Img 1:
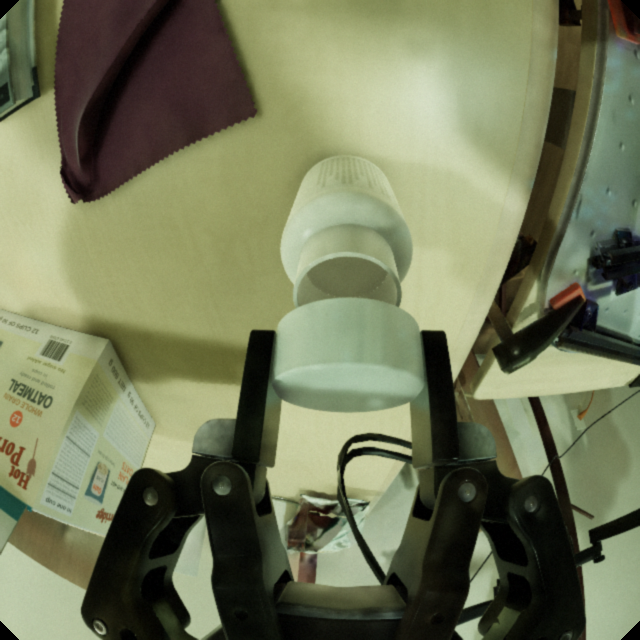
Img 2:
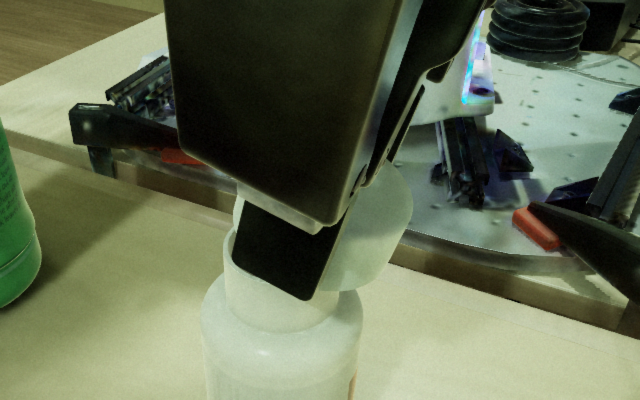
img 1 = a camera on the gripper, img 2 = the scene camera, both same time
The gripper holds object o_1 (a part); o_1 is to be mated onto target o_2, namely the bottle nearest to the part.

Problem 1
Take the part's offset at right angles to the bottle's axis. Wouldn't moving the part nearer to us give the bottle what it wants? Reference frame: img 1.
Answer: Yes
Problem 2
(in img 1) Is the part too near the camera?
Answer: No
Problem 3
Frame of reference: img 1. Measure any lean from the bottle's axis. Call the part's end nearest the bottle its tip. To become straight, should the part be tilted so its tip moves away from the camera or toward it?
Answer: It should be tilted so its tip moves away from the camera.
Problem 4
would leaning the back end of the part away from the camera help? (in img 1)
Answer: no
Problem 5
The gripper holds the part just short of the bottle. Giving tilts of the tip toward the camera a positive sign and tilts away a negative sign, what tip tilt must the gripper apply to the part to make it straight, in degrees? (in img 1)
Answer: -15°
